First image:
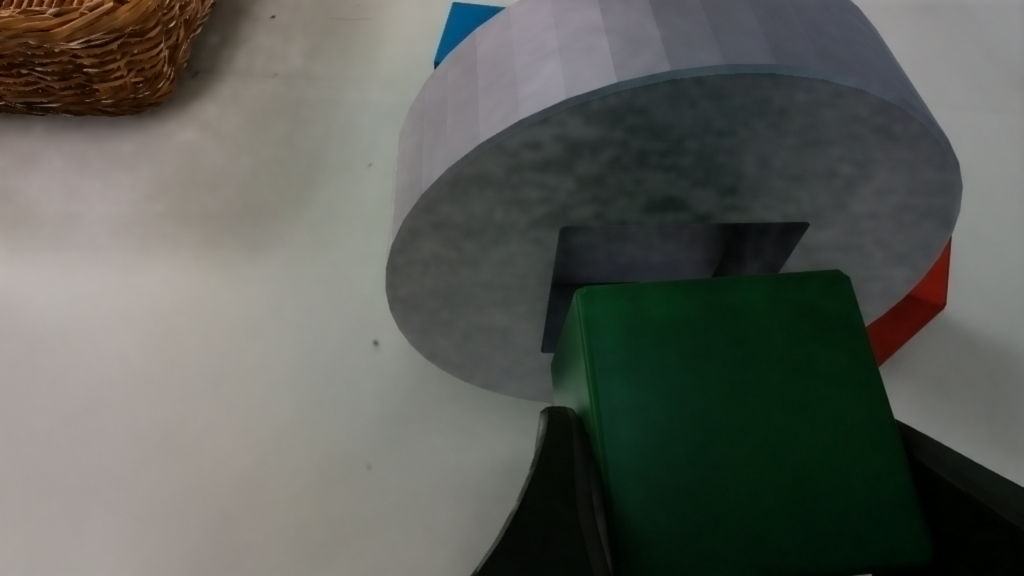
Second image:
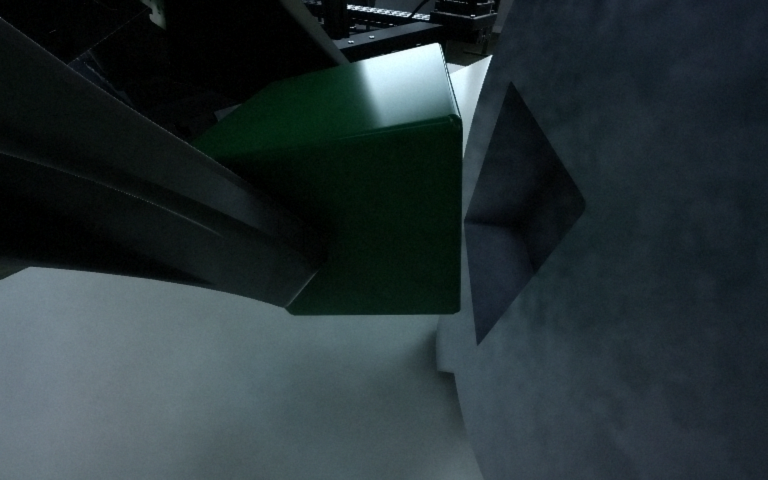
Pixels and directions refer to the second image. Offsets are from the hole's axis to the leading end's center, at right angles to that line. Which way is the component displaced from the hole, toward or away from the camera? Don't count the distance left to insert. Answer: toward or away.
toward

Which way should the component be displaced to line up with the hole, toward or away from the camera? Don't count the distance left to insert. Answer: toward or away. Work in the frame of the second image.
away

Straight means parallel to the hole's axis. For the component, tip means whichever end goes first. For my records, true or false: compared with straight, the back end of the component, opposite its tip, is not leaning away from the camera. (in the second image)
False

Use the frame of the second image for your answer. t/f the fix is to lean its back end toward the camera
true

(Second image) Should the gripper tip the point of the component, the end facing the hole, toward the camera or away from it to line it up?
Away from it

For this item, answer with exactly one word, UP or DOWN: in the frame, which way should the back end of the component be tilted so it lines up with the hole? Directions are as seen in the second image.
UP

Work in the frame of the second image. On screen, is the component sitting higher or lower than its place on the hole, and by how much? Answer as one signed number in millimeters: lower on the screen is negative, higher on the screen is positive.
+9 mm

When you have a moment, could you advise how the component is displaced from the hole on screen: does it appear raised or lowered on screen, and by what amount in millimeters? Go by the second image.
Raised, 9 mm

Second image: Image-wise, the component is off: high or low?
High
